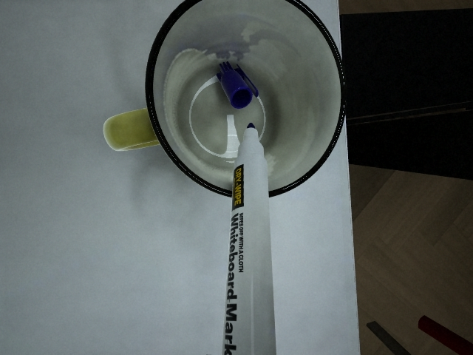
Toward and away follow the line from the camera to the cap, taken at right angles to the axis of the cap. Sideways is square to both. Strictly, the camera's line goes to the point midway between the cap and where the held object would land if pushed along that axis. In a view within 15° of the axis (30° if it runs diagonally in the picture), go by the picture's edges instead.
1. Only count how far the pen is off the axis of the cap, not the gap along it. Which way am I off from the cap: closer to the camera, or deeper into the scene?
Closer to the camera.
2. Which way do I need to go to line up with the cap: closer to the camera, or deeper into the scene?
Deeper into the scene.
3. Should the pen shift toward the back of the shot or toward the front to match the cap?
Toward the back
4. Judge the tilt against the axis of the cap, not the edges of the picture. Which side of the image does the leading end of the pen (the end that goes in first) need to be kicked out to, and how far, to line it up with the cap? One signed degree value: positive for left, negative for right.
19°
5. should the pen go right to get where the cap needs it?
yes
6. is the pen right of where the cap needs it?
no
